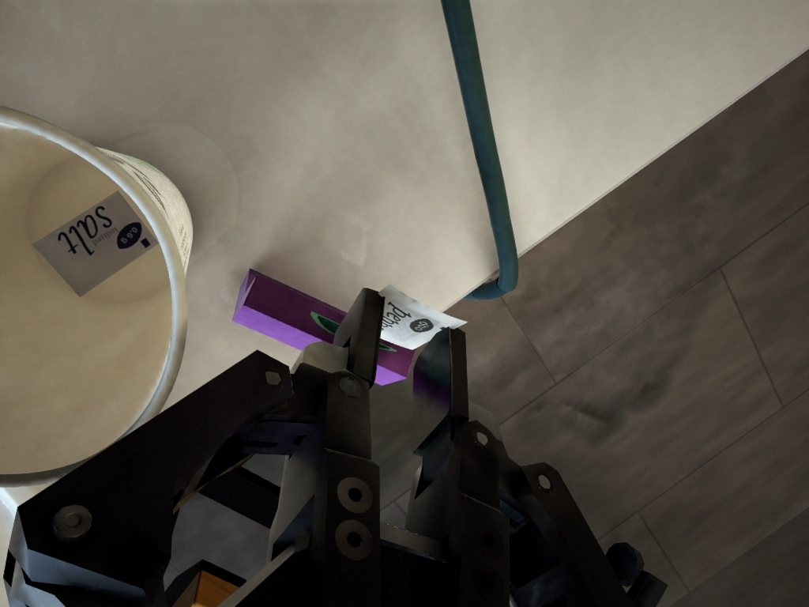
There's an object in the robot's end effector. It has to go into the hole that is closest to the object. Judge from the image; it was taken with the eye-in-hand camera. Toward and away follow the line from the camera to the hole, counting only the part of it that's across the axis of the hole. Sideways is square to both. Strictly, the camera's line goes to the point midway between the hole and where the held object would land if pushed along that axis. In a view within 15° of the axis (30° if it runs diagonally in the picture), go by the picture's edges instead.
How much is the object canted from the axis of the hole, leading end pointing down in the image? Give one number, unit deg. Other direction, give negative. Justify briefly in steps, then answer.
Leading end at [378, 336]
30 mm back along its center line: [417, 312]
If it were straight, that would be at [415, 318]
The difference has a component of 4.0 px up in the image
At about 3.31 px/mm, that's 4.0 / 3.31 = 1.2 mm
Its rear end leans asin(1.2 / 30) = 2° that way, so its leading end points down in the image
Final answer: 2

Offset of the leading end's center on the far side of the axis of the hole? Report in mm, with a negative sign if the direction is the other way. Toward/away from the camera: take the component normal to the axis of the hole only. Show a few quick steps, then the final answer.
Leading end at [378, 336], hole at [353, 336]
Gap along the axis ≈ 2.6 mm
Pushed straight in, it lands at [376, 337]
Its miss has a component of 20.1 px away from the camera
Scale that way ≈ 2.66 px/mm
Offset = 20.1 / 2.66 = 7.6 mm
Final answer: 7.6

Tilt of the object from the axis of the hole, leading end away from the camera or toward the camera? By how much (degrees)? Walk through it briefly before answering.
If it were straight, the object would be seen about 24° from end-on
It's seen about 27° from end-on
Its rear end leans 27 - 24 = 3° away from the camera, so its leading end points toward the camera
Final answer: 3 deg toward

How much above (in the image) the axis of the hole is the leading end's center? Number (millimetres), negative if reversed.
-4.0

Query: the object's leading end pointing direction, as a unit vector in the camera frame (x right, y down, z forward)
[-0.42, 0.29, 0.86]

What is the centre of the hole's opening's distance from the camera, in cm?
20.1 cm

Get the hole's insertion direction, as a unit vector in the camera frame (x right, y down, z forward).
[-0.41, 0.23, 0.88]

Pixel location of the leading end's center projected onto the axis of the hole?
[355, 335]
